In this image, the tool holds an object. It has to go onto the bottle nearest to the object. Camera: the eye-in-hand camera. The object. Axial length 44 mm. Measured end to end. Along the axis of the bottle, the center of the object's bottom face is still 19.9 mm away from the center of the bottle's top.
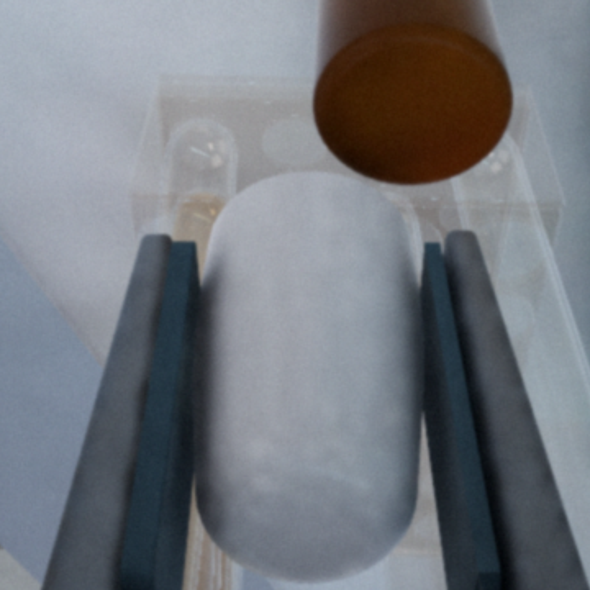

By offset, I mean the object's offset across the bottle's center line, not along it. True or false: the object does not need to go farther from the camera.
True
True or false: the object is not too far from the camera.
False
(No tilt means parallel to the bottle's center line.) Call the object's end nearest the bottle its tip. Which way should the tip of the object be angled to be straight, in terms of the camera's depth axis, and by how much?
Toward the camera, 4°
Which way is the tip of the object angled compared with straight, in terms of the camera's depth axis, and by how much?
Away from the camera, 4°
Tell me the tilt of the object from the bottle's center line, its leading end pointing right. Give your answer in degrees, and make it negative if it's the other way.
0
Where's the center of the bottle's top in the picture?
[415, 118]
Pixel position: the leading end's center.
[310, 250]
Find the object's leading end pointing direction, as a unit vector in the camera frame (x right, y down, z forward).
[0.02, -0.53, 0.85]
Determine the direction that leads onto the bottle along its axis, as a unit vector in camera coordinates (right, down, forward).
[0.02, -0.58, 0.82]
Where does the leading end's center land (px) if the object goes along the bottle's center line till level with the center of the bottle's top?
[312, 161]
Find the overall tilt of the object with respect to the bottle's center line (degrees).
4°
